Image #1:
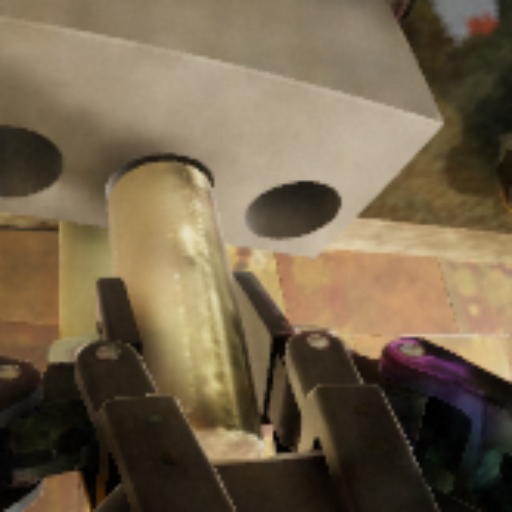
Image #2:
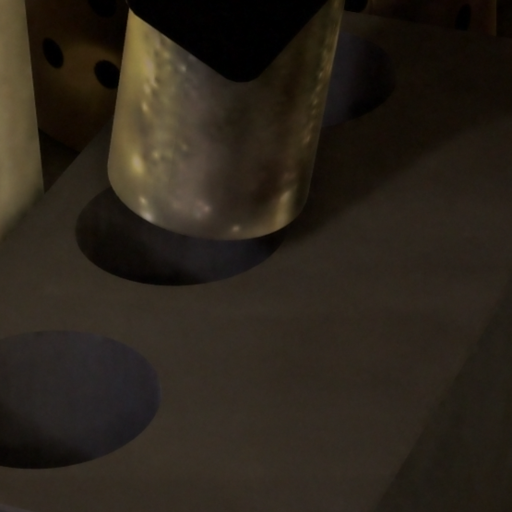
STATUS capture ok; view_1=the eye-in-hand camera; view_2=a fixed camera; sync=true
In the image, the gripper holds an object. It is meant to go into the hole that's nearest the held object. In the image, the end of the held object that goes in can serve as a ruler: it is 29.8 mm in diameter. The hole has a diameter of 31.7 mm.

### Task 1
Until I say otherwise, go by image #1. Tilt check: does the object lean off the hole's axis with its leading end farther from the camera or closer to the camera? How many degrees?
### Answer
10° farther
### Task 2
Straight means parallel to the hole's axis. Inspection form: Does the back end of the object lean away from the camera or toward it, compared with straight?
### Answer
The back end leans 10° toward the camera.
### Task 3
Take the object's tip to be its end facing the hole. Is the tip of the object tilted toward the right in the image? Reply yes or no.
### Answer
no
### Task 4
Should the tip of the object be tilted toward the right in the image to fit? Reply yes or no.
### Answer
yes
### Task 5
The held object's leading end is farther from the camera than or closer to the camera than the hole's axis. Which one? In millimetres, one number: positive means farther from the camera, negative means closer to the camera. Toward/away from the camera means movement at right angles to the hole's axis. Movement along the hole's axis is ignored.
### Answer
-4
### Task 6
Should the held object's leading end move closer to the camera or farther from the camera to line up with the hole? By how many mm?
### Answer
4 mm farther
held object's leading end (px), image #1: [160, 200]
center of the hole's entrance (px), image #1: [160, 188]
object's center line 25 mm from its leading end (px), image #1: [171, 268]
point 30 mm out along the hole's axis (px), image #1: [169, 280]
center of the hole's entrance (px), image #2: [181, 225]
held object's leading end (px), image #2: [207, 182]
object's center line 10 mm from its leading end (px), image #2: [216, 126]
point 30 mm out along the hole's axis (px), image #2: [170, 48]
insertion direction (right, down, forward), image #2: [0.05, 0.81, 0.58]
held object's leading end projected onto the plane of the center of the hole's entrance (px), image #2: [209, 222]
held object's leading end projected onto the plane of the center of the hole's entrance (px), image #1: [158, 180]
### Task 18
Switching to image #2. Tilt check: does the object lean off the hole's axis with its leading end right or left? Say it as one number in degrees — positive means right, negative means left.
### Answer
-10
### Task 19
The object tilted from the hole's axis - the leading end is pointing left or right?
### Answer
left
